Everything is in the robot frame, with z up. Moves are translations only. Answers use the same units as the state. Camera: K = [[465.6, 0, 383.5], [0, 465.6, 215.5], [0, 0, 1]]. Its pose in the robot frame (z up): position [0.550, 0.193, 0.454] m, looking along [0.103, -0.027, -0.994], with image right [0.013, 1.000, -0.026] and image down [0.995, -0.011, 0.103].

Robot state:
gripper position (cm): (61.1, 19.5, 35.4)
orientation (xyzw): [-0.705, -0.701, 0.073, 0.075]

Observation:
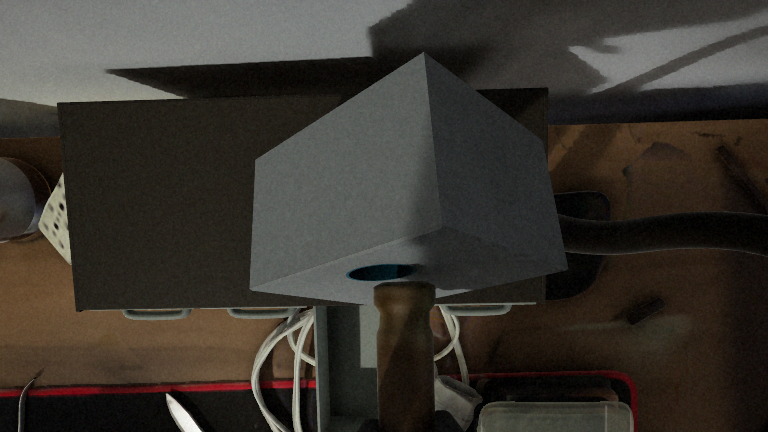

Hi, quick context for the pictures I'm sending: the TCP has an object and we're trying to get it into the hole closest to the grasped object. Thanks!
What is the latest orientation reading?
[-0.705, -0.701, 0.073, 0.075]
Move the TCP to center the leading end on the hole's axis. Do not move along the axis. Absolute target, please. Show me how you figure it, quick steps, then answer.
Now at (61.1, 19.5, 35.4)
Move by (0.1, -0.5, -0.2)
x: 61.1 + 0.1 = 61.2
y: 19.5 - 0.5 = 19.0
z: 35.4 - 0.2 = 35.2
=> (61.2, 19.0, 35.2)
